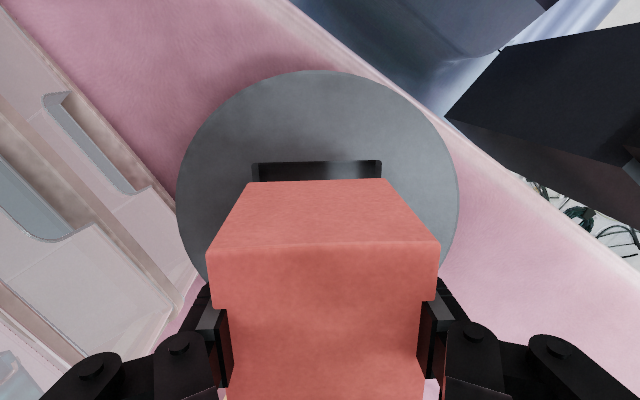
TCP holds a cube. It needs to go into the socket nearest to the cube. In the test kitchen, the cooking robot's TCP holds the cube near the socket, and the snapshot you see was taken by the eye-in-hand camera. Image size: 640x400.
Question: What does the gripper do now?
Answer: It's lined up and straight, so slide it straight in.
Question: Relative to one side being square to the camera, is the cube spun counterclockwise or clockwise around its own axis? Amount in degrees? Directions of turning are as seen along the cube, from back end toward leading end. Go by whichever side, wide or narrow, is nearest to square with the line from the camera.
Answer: 2 degrees clockwise
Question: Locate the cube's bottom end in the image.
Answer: (318, 243)
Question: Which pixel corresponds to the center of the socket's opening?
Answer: (317, 222)
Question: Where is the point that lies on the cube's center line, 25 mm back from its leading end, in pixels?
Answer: (320, 268)
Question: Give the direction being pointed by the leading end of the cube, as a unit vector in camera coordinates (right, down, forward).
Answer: [-0.04, -0.34, 0.94]
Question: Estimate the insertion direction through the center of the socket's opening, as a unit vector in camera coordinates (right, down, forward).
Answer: [-0.01, -0.35, 0.94]
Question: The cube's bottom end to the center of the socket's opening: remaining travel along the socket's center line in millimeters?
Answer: 26.7 mm
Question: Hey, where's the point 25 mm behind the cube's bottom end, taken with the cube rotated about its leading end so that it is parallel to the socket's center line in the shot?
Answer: (318, 269)
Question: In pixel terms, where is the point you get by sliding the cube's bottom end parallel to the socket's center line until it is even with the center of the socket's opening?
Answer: (318, 222)
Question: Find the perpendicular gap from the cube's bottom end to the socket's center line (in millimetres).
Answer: 0.4
